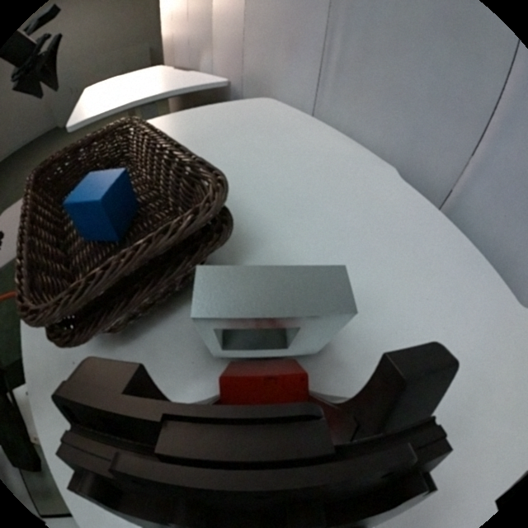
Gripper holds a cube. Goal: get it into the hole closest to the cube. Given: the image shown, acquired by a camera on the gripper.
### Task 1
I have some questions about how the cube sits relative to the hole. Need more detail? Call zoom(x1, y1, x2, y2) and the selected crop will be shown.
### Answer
zoom(160, 250, 370, 460)
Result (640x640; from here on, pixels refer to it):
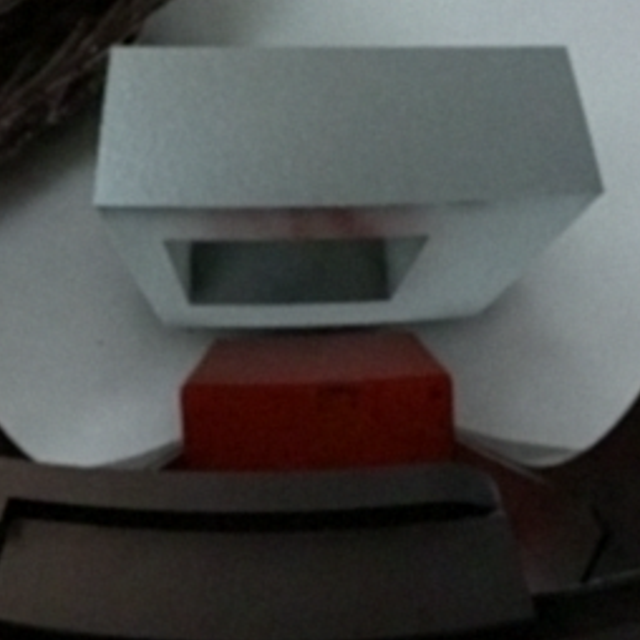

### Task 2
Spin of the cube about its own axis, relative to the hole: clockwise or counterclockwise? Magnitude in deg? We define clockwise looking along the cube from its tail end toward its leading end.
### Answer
counterclockwise, 3.8°

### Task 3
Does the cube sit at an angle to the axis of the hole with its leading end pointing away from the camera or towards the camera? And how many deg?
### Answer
towards, 21.9°

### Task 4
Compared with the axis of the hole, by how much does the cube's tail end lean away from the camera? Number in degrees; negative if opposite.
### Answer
+21.9

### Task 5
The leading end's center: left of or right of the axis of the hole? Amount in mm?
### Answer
right, 3.9 mm

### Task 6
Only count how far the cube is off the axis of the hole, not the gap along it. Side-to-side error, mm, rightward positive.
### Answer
3.9 mm

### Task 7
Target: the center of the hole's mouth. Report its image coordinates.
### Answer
[293, 277]

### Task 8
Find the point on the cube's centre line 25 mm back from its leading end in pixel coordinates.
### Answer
[319, 463]

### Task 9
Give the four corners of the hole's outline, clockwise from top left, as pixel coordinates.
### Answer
[161, 239], [431, 234], [390, 301], [188, 305]

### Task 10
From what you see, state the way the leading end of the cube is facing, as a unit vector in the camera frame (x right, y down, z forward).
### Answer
[-0.04, -0.97, 0.23]

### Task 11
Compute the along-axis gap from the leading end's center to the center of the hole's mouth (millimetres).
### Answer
18.0 mm

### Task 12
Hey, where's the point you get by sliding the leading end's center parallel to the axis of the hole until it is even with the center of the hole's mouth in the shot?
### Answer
[311, 277]
